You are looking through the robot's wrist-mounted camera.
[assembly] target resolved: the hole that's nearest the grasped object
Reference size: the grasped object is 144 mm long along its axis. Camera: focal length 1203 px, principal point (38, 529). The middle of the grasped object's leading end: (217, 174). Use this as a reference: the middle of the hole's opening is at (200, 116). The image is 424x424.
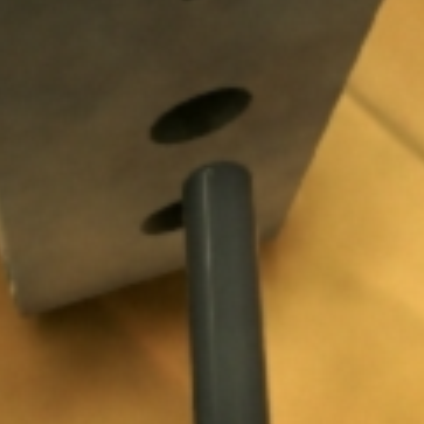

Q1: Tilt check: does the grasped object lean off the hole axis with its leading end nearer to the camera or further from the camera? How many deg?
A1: 12 degrees further

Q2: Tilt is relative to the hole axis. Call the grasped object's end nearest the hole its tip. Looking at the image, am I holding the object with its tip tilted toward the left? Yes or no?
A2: No

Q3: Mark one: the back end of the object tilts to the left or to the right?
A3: left
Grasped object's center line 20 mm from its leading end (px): (225, 291)
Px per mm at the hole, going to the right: 6.4
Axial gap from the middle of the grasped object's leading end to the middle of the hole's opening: 11.3 mm
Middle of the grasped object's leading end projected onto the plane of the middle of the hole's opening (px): (195, 109)
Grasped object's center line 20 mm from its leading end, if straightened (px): (257, 292)
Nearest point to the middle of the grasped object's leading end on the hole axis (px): (221, 181)
